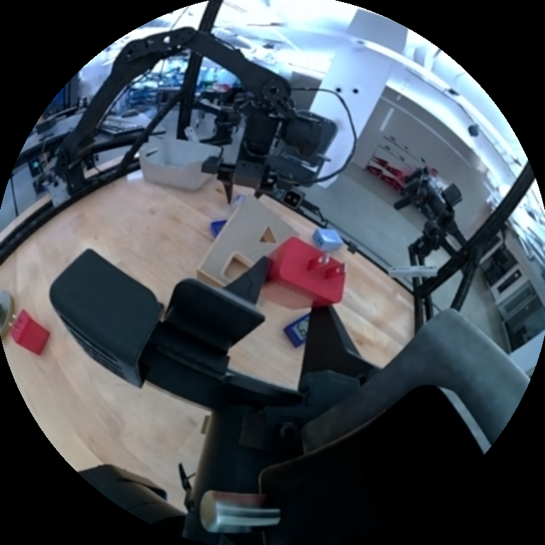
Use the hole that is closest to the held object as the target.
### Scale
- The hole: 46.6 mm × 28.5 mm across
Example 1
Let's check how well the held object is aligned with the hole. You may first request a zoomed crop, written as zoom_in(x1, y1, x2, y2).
zoom_in(160, 190, 350, 380)
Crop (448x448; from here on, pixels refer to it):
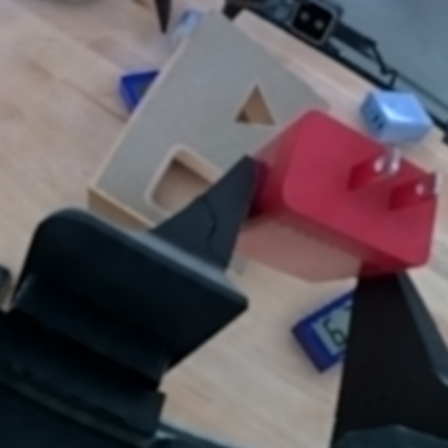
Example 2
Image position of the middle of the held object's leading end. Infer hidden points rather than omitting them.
(273, 229)
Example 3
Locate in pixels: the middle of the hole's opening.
(204, 199)
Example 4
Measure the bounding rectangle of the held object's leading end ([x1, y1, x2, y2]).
[201, 168, 335, 287]
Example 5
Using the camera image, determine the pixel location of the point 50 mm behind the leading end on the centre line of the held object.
(359, 195)
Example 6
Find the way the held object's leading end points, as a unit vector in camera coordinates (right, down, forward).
[-0.42, 0.24, 0.88]
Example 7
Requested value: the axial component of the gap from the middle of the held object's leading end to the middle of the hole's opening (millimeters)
61 mm
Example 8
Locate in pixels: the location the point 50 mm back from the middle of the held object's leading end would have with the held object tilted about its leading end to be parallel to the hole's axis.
(370, 244)
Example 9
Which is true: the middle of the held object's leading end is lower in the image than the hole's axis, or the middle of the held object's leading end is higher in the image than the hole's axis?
Lower
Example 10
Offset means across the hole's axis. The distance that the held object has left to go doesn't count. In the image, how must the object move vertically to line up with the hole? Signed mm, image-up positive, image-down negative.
+9 mm
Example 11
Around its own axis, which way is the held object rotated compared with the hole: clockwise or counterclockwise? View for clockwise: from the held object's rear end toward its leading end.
Counterclockwise
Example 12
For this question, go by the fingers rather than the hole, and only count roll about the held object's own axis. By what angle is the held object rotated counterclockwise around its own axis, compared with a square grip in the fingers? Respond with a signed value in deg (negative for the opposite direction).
7
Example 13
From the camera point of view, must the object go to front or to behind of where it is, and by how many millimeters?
To front, 4 mm
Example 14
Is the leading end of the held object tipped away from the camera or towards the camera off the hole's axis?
Away
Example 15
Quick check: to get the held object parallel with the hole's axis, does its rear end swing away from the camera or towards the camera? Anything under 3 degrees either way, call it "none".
Away
